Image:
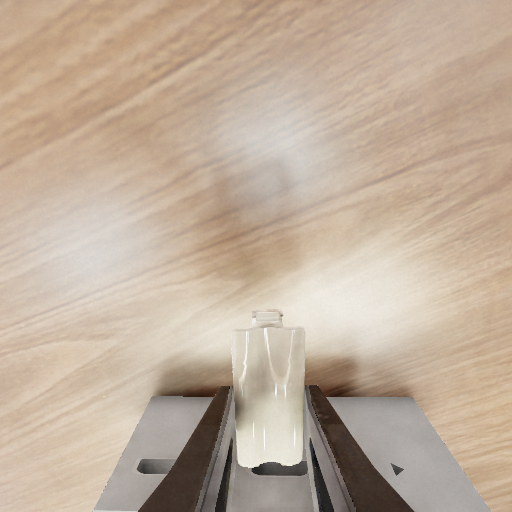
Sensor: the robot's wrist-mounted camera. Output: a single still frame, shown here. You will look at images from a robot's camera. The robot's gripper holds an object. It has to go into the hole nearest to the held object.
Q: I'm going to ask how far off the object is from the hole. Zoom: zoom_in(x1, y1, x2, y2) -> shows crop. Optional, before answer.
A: zoom_in(120, 242, 390, 512)
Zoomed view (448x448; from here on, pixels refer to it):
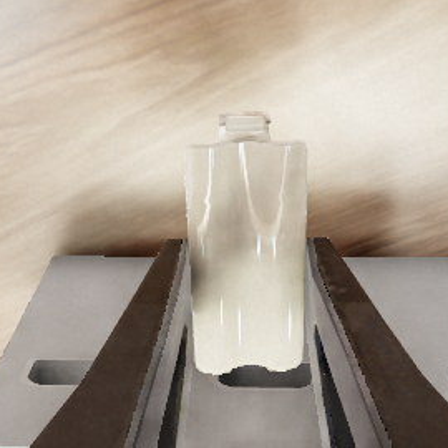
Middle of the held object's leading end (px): (249, 369)
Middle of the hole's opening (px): (265, 374)
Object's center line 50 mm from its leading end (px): (246, 171)
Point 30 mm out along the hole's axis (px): (265, 286)
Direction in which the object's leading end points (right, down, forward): [0.02, 0.97, 0.26]
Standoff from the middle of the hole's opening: 24 mm
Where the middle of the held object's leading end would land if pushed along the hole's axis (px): (249, 446)
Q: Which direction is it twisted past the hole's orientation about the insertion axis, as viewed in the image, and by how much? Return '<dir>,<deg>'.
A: counterclockwise,4
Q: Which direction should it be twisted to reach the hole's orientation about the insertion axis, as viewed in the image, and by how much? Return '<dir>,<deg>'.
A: clockwise,4
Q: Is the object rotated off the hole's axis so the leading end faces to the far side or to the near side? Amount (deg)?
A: Near side, 1 degree
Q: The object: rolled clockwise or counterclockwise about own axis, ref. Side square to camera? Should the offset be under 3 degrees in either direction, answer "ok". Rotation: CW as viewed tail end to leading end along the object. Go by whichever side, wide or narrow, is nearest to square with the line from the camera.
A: Counterclockwise
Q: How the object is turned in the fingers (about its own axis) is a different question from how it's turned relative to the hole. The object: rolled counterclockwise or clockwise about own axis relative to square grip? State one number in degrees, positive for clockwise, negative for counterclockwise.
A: -3
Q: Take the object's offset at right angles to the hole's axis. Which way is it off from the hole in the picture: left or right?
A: Left
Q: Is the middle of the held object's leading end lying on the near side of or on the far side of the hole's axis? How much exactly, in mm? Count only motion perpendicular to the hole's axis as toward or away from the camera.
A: Near side, 17 mm
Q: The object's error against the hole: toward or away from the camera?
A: Toward
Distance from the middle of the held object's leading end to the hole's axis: 17 mm
